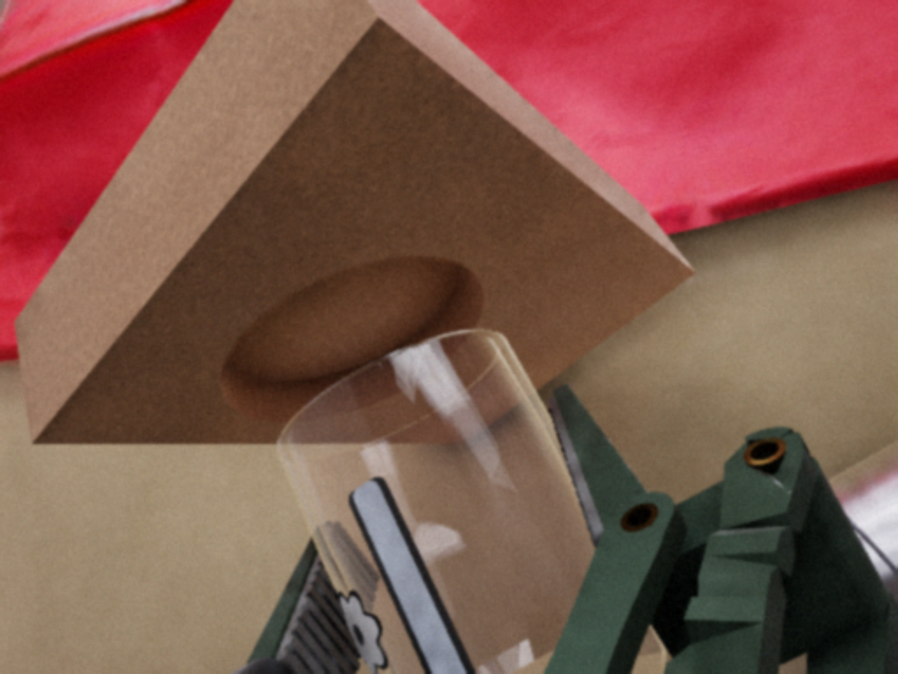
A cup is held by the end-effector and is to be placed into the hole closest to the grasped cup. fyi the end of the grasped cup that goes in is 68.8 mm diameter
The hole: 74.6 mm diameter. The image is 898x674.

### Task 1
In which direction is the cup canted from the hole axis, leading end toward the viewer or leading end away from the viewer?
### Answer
toward
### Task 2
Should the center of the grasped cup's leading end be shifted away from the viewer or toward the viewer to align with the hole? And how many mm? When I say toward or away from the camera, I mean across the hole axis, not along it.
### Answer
toward, 8.6 mm
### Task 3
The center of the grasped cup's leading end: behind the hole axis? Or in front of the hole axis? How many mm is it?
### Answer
behind, 8.6 mm
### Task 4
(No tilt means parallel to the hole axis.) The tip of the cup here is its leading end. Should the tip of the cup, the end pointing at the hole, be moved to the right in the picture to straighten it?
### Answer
Yes
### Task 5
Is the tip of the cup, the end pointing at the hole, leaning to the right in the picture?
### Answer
No
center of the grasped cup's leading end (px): (396, 398)
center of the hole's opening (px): (361, 349)
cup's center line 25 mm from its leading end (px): (436, 480)
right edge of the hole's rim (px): (484, 295)
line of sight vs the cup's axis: 73°
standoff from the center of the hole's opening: 13.8 mm
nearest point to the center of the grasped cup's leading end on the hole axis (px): (379, 392)
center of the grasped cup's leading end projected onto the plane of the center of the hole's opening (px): (378, 358)
